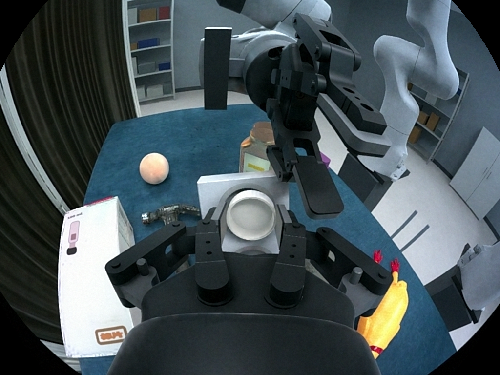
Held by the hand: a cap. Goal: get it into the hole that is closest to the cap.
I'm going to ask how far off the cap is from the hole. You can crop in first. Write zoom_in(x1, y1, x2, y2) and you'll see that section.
zoom_in(180, 150, 290, 260)
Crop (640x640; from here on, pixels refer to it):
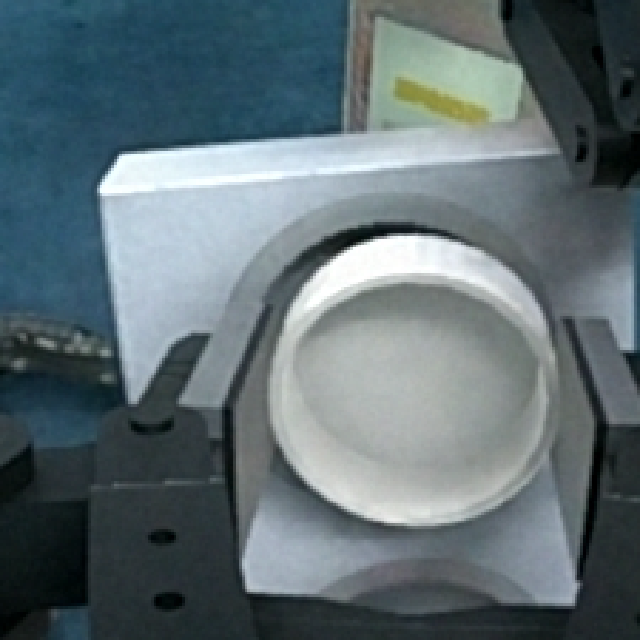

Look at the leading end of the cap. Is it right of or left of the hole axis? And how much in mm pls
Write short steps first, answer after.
Leading end at [416, 358], hole at [390, 360]
Gap along the axis ≈ 5.9 mm
Pushed straight in, it lands at [411, 344]
Its miss has a component of 25.2 px right
Scale that way ≈ 6.42 px/mm
Offset = 25.2 / 6.42 = 3.9 mm
Answer: 3.9 mm right

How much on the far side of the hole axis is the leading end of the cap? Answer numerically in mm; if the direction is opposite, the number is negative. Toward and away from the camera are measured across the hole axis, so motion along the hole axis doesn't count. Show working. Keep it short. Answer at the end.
Leading end at [416, 358], hole at [390, 360]
Gap along the axis ≈ 5.9 mm
Pushed straight in, it lands at [411, 344]
Its miss has a component of 8.0 px closer to the camera
Scale that way ≈ 5.95 px/mm
Offset = 8.0 / 5.95 = 1.3 mm
Answer: -1.3

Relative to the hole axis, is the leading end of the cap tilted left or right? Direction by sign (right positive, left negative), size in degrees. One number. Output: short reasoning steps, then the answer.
Leading end at [416, 358]
10 mm back along its center line: [414, 388]
If it were straight, that would be at [425, 383]
The difference has a component of 12.4 px left
At about 7.03 px/mm, that's 12.4 / 7.03 = 1.8 mm
Its tail end leans asin(1.8 / 10) = 10° that way, so its leading end points right
Answer: 10
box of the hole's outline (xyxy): [246, 221, 529, 485]
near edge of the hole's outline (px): [344, 229]
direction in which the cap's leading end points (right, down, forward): [0.03, -0.32, 0.95]
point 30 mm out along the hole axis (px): [415, 442]
